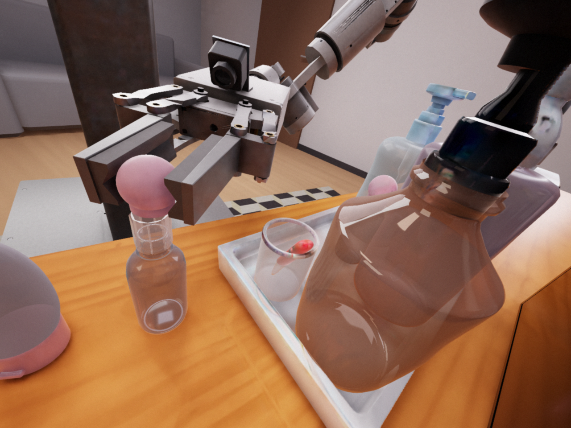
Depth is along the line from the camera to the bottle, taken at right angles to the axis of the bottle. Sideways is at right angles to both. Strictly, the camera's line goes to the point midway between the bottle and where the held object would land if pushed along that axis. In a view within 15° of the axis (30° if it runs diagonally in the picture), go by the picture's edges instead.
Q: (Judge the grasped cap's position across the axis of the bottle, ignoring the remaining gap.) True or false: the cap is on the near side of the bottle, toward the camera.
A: True

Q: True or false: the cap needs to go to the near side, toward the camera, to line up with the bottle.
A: False

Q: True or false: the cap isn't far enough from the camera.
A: True

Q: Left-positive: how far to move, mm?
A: 1.8 mm
